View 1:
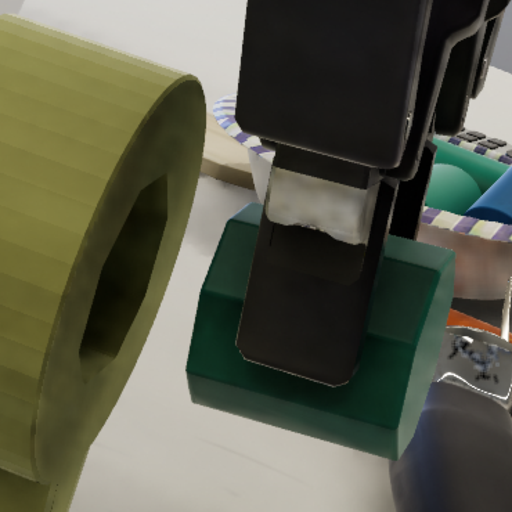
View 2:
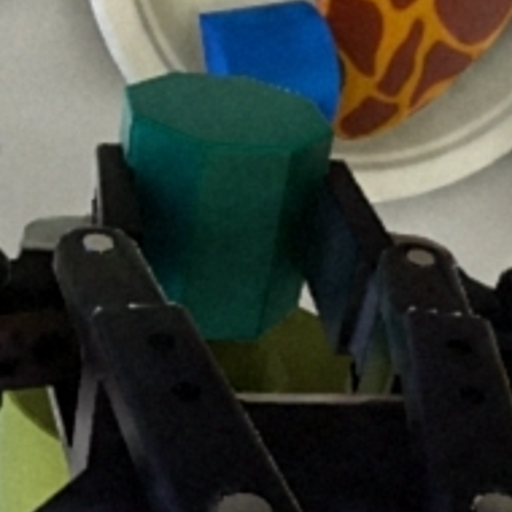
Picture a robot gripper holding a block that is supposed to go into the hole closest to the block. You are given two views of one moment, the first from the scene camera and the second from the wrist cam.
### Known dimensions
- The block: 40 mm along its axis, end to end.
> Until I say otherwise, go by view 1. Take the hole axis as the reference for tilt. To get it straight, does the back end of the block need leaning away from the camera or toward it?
Away from the camera
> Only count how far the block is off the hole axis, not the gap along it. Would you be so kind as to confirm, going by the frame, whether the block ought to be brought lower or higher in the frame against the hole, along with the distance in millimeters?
Lower, 2.2 mm
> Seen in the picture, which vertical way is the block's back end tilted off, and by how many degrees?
Up, 5°
